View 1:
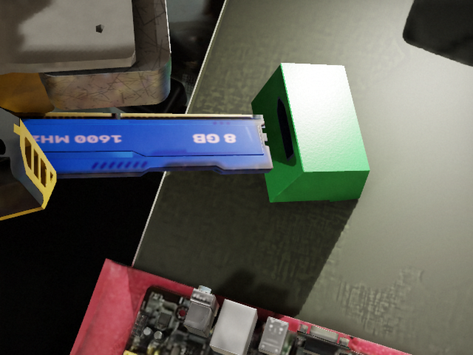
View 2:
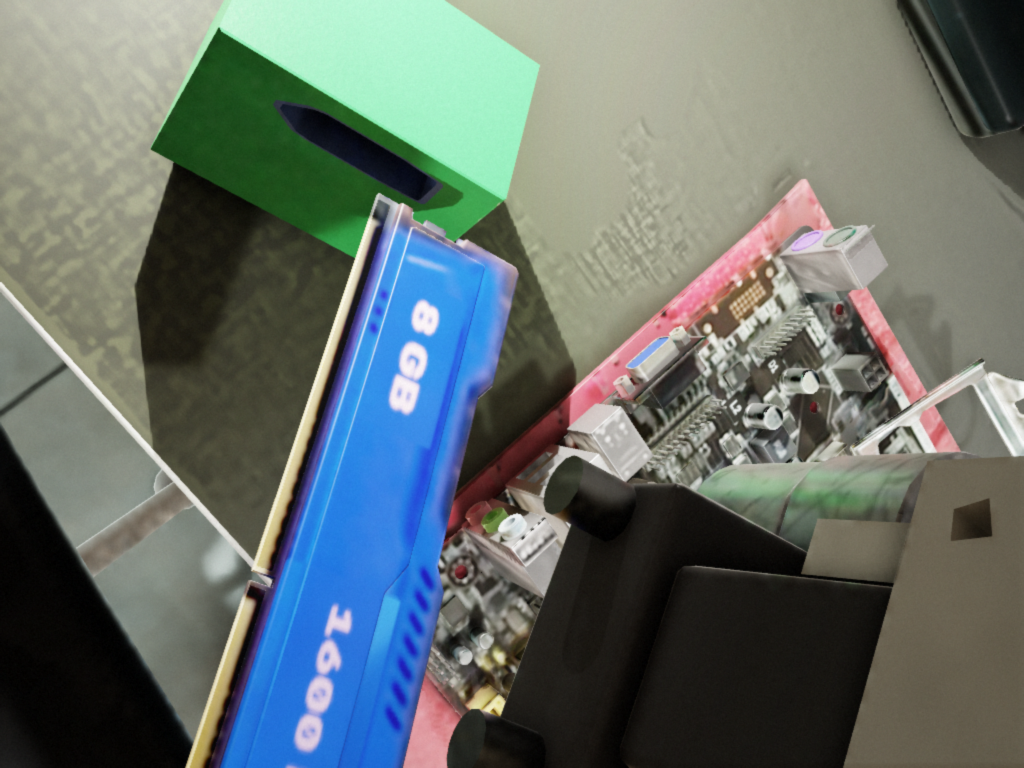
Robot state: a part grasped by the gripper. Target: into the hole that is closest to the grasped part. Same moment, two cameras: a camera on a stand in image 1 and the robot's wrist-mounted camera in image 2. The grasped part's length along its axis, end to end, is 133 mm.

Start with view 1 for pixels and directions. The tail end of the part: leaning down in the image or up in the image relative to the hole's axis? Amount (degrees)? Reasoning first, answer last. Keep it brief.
Leading end at (267, 142)
50 mm back along its center line: (177, 143)
If it were straight, that would be at (178, 142)
The difference has a component of 0.2 px down in the image
At about 1.97 px/mm, that's 0.2 / 1.97 = 0.1 mm
Its tail end leans asin(0.1 / 50) = 0° that way
=> 0 degrees
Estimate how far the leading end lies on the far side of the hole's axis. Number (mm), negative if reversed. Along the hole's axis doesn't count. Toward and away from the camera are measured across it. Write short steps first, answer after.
View 1: leading end at (267, 142), hole at (284, 127)
View 2: leading end at (447, 234), hole at (357, 150)
Let g be the gap along the axis, d the offset away from view 1's camera, and s the offset downward in view 1
s ≈ 8.6 mm
In view 1 it looks 9.0 mm out along the axis: 0.9 g + 0.44 d - 0.01 s = 9.0
In view 2 it looks 22.3 mm across the axis (right is positive): -0.63 d + 0.77 s = 22.3
Solving: g = 22.3 mm, d = -24.9 mm
=> -24.9
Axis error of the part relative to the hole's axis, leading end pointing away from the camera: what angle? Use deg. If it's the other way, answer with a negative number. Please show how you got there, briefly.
If it were straight, the part would be seen about 65° from end-on
It's seen about 65° from end-on
Its tail end leans 65 - 65 = 0°
=> 0
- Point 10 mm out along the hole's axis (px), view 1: (268, 127)
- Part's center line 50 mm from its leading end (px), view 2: (384, 453)
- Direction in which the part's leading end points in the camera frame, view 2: [0.19, -0.86, 0.48]
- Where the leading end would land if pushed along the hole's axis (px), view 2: (470, 151)
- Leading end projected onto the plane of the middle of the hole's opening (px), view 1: (304, 142)
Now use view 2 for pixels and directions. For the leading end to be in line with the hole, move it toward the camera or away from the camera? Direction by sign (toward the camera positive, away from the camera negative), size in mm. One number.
-12.2
